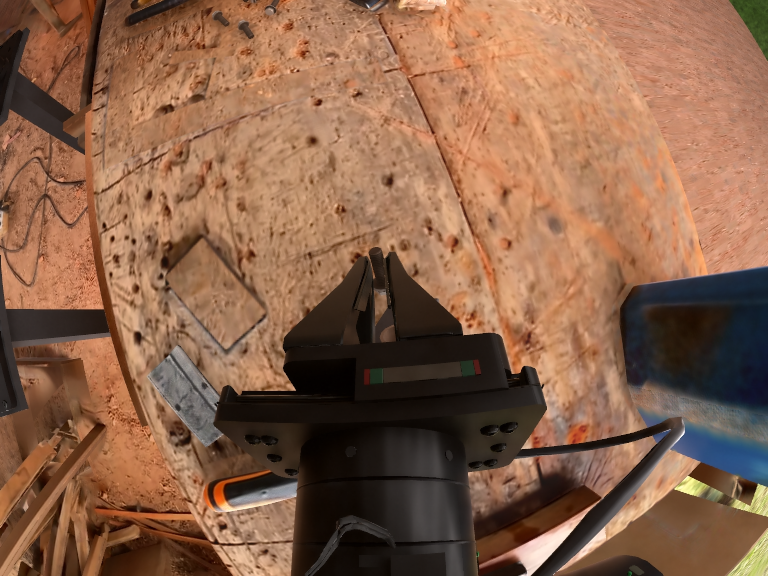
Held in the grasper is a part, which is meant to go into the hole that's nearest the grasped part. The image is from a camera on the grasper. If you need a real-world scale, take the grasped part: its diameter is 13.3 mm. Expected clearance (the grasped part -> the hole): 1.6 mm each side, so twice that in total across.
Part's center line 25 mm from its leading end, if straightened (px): (375, 249)
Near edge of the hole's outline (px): (398, 343)
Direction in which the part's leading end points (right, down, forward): [0.20, 0.76, 0.61]

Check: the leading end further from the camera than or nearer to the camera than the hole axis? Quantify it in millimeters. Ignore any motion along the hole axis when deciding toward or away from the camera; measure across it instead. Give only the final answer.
Further, 0.6 mm
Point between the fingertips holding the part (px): (381, 266)
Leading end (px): (385, 290)

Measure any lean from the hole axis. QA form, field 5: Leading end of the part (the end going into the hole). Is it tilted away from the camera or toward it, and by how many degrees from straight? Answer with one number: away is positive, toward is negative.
8°

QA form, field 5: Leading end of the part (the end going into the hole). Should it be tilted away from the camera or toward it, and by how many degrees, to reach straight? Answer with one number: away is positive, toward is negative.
-8°
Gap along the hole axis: 31.0 mm
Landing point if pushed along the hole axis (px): (396, 333)
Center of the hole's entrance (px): (396, 334)
